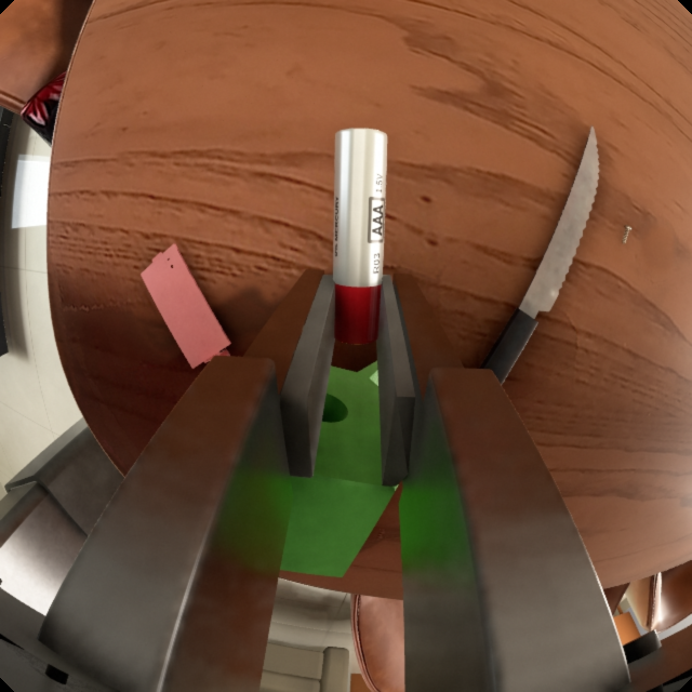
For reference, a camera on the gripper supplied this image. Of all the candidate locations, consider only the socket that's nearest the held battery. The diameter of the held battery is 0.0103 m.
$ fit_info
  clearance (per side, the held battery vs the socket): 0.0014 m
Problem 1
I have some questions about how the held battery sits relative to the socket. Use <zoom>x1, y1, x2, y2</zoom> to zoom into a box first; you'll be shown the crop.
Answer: <zoom>140, 100, 480, 440</zoom>
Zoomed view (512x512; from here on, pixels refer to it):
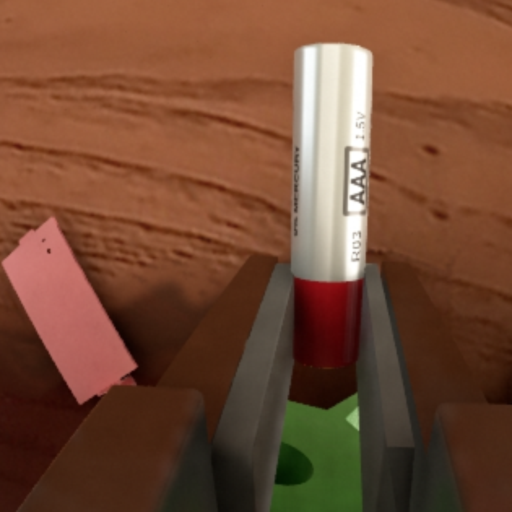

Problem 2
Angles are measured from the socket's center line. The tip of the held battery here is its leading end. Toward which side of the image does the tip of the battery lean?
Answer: Right

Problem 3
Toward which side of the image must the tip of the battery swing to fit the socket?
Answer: Left

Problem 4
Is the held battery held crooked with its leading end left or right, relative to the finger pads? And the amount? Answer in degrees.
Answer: 0.6° right

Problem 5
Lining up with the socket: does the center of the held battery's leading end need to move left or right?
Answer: left

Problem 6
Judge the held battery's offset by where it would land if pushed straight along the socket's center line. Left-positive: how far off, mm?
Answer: -2.8 mm

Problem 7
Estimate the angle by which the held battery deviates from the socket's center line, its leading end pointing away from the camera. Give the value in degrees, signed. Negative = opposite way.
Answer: 4.8

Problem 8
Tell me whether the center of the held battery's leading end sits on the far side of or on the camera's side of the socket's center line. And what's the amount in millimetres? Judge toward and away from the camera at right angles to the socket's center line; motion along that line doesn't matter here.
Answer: 2.6 mm to the far side

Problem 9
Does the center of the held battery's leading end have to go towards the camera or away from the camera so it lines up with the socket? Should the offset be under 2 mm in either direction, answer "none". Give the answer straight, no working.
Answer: towards

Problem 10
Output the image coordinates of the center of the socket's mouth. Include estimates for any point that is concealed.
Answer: x=273, y=459

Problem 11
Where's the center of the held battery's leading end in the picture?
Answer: x=324, y=362

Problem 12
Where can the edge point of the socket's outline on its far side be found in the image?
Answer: x=280, y=441

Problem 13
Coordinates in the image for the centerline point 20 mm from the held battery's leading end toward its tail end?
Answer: x=329, y=226

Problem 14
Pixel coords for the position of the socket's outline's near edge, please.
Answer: x=265, y=481

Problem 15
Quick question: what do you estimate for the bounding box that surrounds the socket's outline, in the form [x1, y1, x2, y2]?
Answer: [232, 437, 313, 485]

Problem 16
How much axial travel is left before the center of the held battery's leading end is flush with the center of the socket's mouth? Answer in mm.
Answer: 16.9 mm

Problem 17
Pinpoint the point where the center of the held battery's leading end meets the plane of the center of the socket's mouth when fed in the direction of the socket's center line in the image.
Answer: x=292, y=457

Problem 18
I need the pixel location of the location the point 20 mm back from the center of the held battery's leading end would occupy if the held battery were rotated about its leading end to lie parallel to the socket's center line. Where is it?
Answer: x=368, y=232
